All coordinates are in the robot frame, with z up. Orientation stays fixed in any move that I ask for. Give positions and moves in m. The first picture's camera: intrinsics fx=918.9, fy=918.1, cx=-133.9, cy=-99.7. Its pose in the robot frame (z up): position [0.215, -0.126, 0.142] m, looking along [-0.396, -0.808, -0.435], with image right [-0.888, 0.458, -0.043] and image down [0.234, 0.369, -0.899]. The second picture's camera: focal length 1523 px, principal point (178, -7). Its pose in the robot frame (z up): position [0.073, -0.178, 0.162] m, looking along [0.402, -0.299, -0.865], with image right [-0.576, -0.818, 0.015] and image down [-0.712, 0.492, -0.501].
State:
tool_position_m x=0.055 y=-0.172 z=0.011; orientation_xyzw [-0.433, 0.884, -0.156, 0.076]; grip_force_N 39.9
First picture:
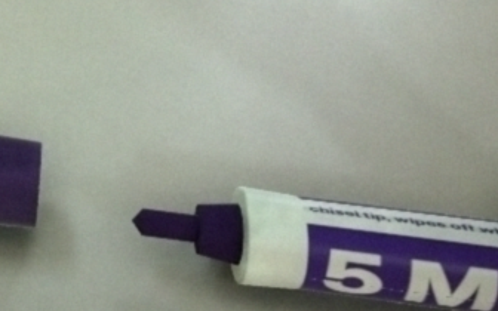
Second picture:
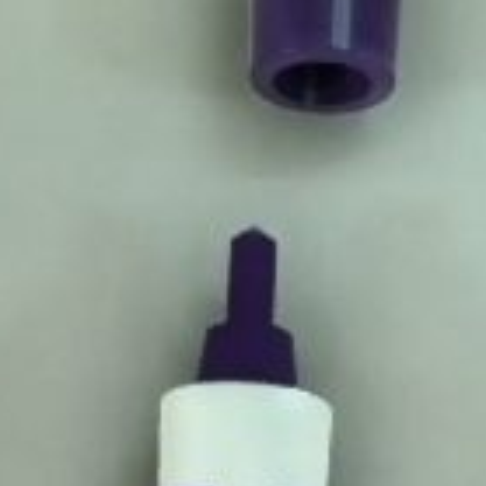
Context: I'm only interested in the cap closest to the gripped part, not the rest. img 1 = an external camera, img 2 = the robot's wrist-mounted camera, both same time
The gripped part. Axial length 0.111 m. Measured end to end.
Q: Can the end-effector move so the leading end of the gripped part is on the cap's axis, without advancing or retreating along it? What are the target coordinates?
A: x=0.051 y=-0.177 z=0.011
